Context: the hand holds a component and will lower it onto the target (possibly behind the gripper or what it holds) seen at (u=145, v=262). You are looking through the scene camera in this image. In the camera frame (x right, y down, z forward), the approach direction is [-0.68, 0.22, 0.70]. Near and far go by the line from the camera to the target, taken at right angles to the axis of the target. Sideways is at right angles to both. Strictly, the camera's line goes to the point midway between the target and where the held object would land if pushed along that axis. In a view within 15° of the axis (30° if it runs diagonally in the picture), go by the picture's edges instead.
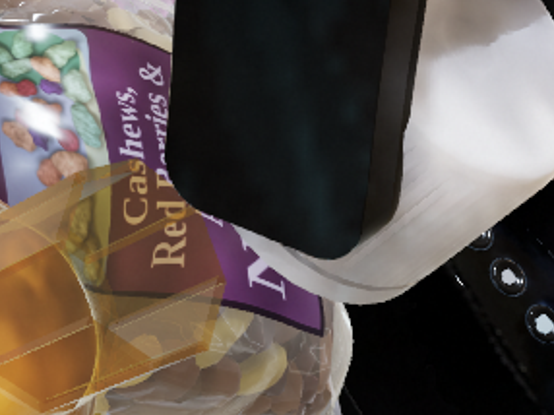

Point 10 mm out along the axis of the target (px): [203, 235]
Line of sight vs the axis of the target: 46°
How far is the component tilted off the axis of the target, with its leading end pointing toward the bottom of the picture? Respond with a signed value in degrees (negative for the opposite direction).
+12
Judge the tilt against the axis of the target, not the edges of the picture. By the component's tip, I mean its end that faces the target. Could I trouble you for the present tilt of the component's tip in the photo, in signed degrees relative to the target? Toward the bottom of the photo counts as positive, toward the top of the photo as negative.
+12°
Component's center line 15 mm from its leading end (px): [409, 93]
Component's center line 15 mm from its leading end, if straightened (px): [430, 120]
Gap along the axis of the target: 28.8 mm
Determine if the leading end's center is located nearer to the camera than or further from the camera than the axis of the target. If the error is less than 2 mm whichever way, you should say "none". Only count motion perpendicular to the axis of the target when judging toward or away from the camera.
none
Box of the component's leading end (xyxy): [196, 44, 434, 304]
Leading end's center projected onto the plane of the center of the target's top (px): [139, 257]
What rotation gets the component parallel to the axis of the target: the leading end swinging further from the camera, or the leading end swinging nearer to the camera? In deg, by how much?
3° nearer
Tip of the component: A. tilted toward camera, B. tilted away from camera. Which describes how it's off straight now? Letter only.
B
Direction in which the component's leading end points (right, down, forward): [-0.54, 0.38, 0.75]
